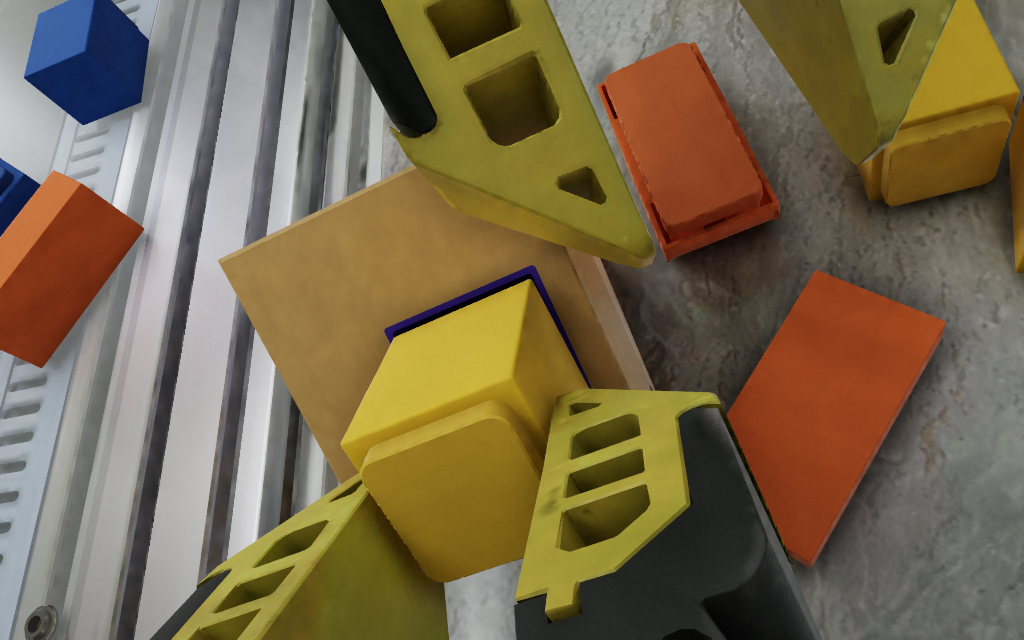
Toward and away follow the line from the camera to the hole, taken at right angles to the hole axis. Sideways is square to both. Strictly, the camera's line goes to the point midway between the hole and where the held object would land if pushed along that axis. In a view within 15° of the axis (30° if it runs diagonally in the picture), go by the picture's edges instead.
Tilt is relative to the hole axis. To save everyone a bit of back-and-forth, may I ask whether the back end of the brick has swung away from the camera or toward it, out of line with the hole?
Away

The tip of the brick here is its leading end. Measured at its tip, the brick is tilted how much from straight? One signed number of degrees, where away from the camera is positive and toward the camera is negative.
-7.0°

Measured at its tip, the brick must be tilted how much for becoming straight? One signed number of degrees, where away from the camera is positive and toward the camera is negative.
+7.0°

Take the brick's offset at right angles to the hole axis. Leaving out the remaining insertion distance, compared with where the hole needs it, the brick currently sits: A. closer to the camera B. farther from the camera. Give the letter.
A

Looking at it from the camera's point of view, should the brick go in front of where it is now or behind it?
behind

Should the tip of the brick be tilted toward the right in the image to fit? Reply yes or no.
yes

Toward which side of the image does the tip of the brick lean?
Left

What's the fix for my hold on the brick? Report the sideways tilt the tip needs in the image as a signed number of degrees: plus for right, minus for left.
6.5°
